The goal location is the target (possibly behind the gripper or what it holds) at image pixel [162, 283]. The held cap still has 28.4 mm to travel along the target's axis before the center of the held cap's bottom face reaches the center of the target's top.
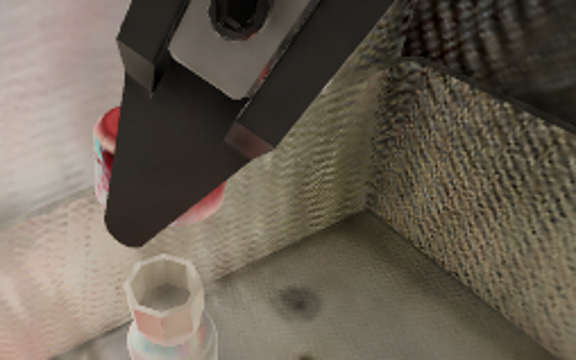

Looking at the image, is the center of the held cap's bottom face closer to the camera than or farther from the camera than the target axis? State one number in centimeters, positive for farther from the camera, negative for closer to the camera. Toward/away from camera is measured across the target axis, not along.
-0.08
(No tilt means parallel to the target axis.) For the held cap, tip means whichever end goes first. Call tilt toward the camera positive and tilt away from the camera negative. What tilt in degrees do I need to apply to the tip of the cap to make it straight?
-11°
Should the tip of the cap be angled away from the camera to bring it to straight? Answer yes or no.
yes
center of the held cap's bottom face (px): (158, 192)
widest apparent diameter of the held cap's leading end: 128 px
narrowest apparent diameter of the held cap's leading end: 65 px
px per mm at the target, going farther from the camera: 3.6
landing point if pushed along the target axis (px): (172, 285)
